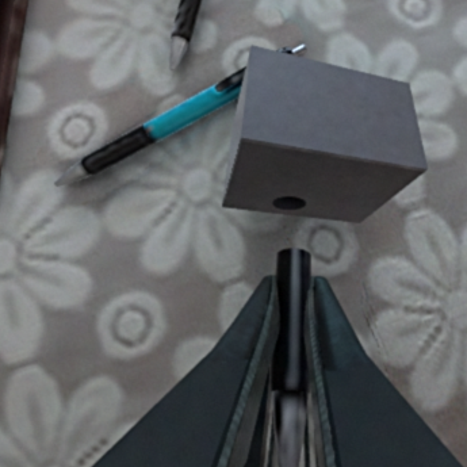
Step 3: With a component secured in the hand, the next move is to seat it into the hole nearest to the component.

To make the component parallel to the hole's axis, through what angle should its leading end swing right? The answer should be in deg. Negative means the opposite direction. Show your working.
Leading end at (293, 255)
30 mm back along its center line: (290, 377)
If it were straight, that would be at (291, 379)
The difference has a component of 1.3 px left
At about 4.2 px/mm, that's 1.3 / 4.2 = 0.3 mm
Its back end leans asin(0.3 / 30) = 1° that way, so its leading end points right
Answer: -1

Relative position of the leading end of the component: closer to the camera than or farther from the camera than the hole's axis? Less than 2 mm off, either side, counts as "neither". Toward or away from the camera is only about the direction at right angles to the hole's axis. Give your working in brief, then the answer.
Leading end at (293, 255), hole at (289, 203)
Gap along the axis ≈ 18.7 mm
Pushed straight in, it lands at (294, 196)
Its miss has a component of 7.1 px closer to the camera
Scale that way ≈ 1.28 px/mm
Offset = 7.1 / 1.28 = 5.5 mm
Answer: closer

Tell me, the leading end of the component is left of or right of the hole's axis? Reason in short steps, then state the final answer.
Leading end at (293, 255), hole at (289, 203)
Gap along the axis ≈ 18.7 mm
Pushed straight in, it lands at (294, 196)
Its miss has a component of 5.0 px right
Scale that way ≈ 3.09 px/mm
Offset = 5.0 / 3.09 = 1.6 mm
Answer: right

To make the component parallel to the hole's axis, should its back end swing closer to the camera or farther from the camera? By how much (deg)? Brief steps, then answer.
If it were straight, the component would be seen about 75° from end-on
It's seen about 66° from end-on
Its back end leans 75 - 66 = 9° closer to the camera, so its leading end points farther from the camera
Answer: farther, 9°

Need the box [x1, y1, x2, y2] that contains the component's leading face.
[276, 247, 311, 263]

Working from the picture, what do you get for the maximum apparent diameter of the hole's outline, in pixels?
34 px

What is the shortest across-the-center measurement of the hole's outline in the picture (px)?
14 px

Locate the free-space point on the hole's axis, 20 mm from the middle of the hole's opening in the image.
(287, 265)
